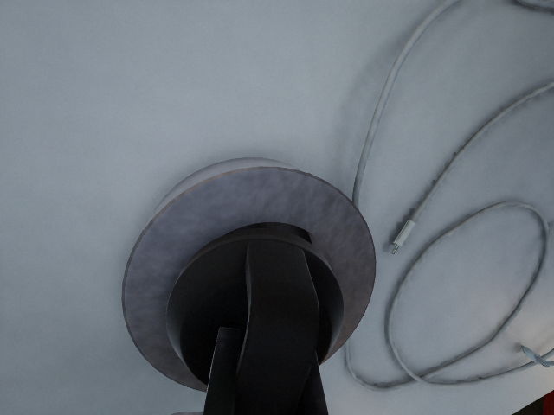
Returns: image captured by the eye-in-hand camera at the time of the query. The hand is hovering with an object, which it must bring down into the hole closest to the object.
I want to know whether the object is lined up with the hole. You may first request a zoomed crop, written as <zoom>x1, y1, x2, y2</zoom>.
<zoom>90, 145, 360, 415</zoom>
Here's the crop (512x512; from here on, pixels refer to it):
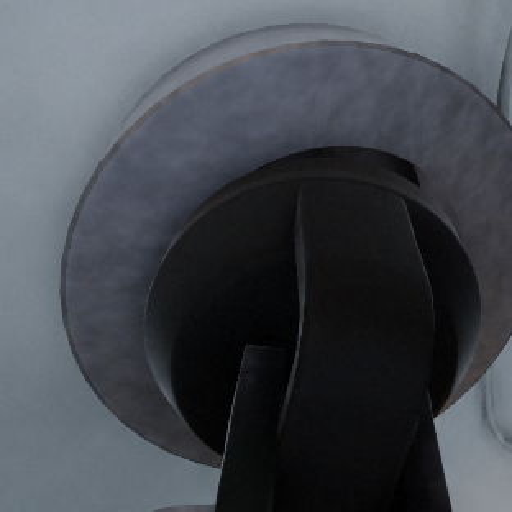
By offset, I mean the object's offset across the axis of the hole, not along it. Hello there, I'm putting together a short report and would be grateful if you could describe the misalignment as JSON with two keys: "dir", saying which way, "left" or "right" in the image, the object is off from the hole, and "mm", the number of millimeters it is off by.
{"dir": "left", "mm": 4}
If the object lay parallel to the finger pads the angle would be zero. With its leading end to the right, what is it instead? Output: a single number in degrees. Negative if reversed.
-0.3
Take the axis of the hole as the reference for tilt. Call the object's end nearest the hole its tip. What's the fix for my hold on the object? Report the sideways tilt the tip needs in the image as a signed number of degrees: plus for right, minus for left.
-9.1°
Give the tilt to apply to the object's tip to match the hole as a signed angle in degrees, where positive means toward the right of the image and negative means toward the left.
-9.1°
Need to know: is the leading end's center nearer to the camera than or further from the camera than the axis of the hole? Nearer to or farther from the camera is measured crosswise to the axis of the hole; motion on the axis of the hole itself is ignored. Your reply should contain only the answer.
Nearer
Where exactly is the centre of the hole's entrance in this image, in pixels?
(328, 282)
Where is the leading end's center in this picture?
(316, 298)
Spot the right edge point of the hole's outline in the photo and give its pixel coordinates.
(461, 231)
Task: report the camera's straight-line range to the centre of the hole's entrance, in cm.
14.7 cm
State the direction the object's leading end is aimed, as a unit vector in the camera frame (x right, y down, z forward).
[-0.09, -0.29, 0.95]
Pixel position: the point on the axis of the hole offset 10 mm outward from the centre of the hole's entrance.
(337, 305)
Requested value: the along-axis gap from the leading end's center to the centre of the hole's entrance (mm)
7 mm
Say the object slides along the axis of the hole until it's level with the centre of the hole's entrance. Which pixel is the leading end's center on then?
(311, 282)
